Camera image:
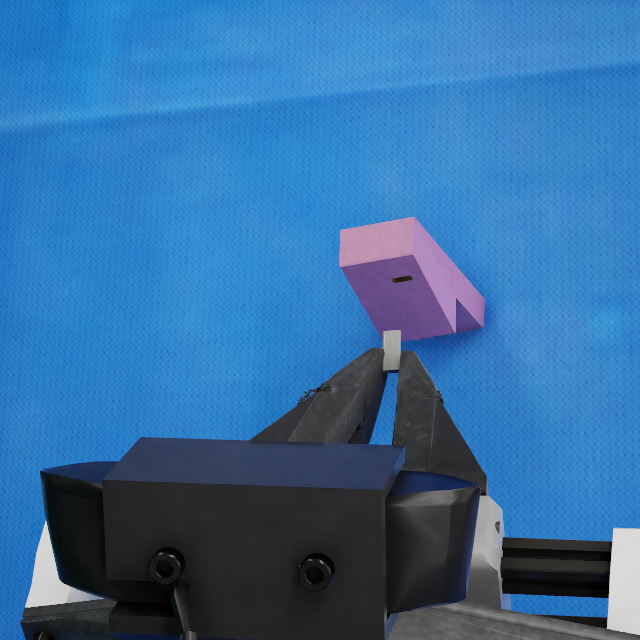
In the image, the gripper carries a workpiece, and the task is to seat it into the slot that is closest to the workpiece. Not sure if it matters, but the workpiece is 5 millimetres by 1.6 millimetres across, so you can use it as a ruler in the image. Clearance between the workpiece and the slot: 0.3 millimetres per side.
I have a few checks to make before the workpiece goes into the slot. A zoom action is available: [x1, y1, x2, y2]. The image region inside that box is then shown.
[280, 210, 480, 410]
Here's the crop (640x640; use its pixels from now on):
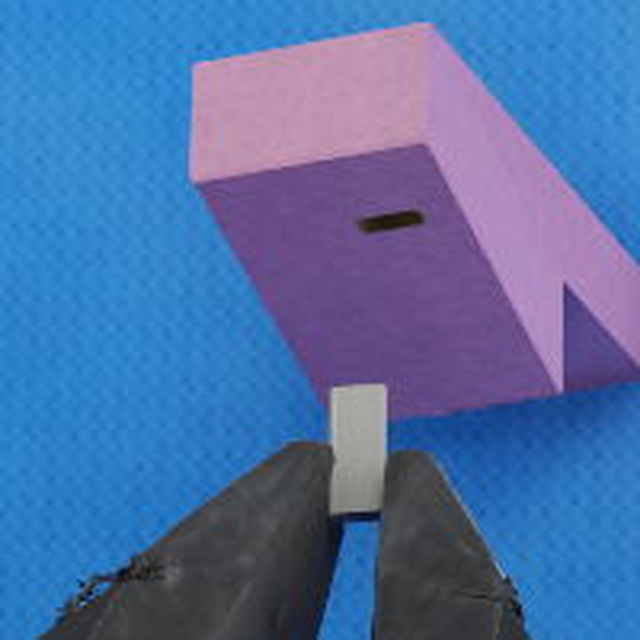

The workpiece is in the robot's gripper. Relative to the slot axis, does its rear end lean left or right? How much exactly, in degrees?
right, 1°

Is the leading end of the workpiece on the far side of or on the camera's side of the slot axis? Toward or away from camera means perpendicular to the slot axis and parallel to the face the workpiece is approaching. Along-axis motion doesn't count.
camera's side

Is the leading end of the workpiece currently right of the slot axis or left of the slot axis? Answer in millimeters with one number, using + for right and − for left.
-2.6

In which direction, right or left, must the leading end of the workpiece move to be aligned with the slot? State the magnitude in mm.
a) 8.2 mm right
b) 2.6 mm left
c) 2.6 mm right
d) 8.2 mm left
c

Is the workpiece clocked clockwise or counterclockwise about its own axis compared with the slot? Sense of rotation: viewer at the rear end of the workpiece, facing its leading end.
clockwise

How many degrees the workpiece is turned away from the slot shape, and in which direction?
11° clockwise

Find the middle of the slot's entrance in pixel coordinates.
(390, 221)

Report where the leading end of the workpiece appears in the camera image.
(357, 390)

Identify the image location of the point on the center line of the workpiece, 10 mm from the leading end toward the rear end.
(357, 487)

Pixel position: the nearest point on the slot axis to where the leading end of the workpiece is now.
(386, 417)

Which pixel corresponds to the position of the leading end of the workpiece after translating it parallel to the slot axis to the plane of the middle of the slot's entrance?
(362, 194)
